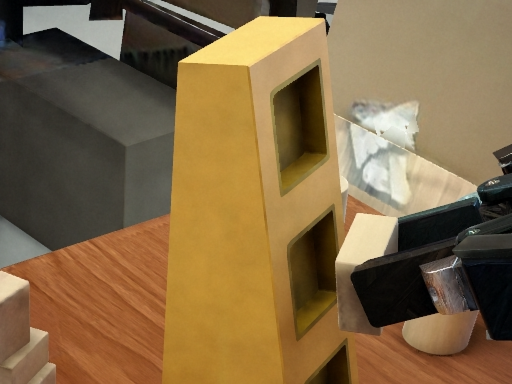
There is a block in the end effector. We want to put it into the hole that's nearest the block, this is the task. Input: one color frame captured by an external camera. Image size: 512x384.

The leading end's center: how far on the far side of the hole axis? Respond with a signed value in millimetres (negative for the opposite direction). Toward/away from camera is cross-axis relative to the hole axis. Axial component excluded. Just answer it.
-3
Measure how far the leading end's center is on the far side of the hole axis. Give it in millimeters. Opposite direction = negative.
-3
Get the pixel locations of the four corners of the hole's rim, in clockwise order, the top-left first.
(288, 247), (332, 209), (340, 293), (298, 335)
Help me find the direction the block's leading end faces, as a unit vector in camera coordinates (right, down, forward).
[-0.95, -0.10, 0.30]
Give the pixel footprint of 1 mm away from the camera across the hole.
1.3
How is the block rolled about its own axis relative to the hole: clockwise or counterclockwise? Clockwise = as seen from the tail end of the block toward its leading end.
counterclockwise
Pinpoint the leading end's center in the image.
(347, 271)
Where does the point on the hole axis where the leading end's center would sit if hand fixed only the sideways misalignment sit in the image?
(350, 276)
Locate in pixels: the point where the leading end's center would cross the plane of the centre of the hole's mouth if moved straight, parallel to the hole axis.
(313, 266)
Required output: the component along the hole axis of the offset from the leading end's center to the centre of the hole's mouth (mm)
13 mm
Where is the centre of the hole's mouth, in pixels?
(315, 271)
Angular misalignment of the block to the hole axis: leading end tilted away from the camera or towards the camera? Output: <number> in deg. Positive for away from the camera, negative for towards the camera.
-11.5
